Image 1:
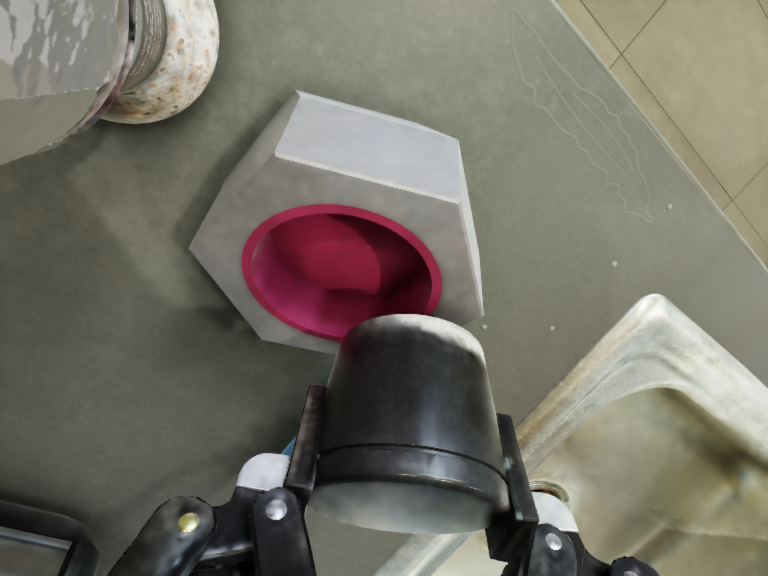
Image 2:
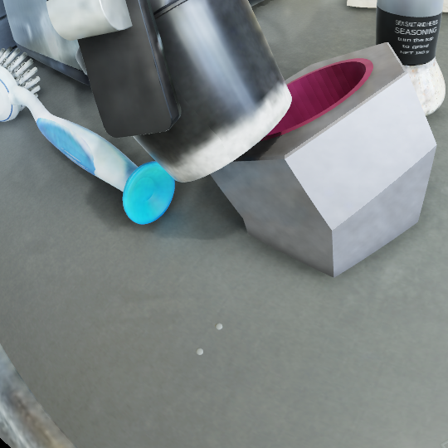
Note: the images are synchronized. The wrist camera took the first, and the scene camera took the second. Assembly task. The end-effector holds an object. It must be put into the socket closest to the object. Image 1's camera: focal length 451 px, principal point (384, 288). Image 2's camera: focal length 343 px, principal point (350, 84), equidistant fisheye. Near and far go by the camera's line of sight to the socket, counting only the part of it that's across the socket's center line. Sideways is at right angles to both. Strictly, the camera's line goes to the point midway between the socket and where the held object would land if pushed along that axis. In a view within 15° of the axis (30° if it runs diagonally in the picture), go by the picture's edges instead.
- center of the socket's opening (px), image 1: (341, 284)
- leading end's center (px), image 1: (410, 353)
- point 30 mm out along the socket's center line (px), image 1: (325, 364)
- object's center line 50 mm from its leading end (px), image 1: (400, 505)
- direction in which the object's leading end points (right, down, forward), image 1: [0.10, -0.77, 0.63]
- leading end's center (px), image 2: (231, 135)
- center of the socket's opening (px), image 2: (301, 96)
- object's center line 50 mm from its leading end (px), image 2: (153, 10)
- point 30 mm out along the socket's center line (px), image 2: (266, 30)
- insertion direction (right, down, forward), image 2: [0.42, 0.86, 0.31]
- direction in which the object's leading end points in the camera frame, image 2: [0.46, 0.83, 0.30]
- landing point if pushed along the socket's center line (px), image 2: (240, 149)
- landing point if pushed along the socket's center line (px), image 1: (411, 339)

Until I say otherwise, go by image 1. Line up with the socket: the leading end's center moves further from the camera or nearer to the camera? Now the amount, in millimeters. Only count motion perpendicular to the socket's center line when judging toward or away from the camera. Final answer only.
nearer, 25.2 mm

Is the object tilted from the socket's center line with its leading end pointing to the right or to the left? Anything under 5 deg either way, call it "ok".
ok

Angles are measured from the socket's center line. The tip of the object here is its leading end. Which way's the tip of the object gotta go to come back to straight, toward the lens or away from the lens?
Away

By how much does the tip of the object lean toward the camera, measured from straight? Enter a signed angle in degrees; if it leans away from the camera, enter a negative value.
3°
